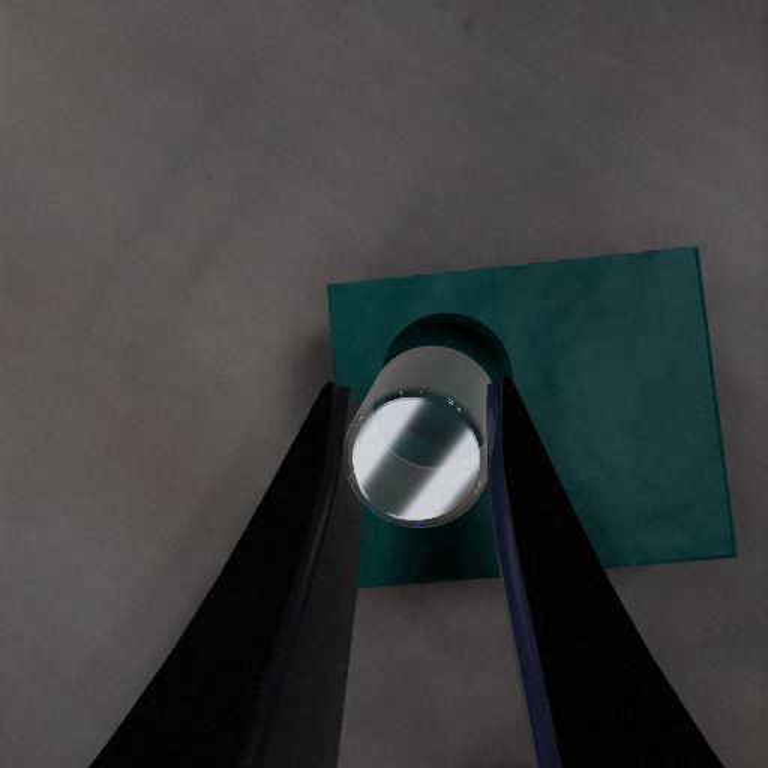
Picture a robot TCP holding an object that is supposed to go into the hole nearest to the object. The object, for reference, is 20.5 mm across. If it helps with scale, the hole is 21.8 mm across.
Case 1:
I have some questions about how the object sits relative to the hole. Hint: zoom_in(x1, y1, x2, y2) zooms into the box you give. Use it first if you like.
zoom_in(250, 140, 630, 520)
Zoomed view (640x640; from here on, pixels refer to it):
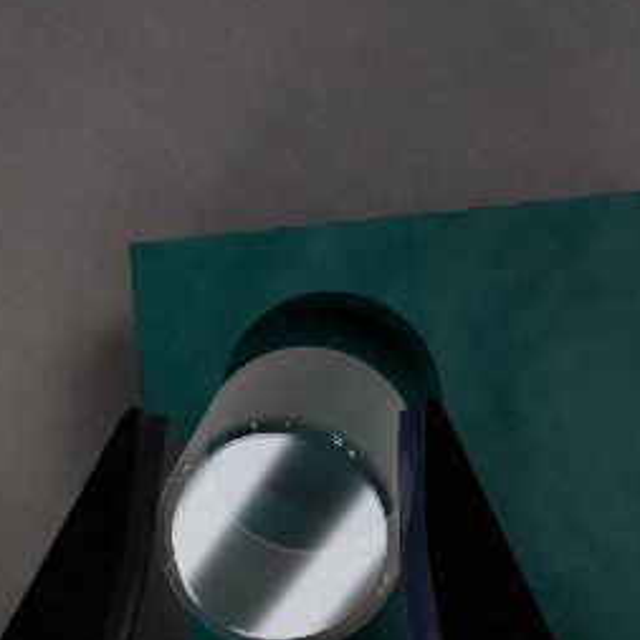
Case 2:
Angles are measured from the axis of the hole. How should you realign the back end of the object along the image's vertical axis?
Tilt it up
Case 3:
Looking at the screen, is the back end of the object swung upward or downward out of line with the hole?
downward
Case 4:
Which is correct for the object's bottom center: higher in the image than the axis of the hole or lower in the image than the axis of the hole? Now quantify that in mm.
5.7 mm lower
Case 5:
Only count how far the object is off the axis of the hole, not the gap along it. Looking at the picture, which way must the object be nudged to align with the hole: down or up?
Up
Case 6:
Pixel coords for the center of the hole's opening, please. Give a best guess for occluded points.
(330, 399)
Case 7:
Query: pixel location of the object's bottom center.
(308, 453)
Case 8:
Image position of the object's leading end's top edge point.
(304, 346)
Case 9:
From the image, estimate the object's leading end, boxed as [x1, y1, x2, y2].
[201, 347, 417, 555]
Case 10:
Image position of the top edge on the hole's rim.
(330, 290)
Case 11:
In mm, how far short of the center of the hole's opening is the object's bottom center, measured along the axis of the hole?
Unclear from nearly end-on: about 0 to 11 mm. A look from the side would settle it.
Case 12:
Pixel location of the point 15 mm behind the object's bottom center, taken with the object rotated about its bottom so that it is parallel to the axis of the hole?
(307, 444)
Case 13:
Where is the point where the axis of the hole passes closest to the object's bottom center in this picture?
(331, 393)
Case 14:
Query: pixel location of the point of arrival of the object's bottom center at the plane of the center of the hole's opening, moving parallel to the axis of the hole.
(308, 456)
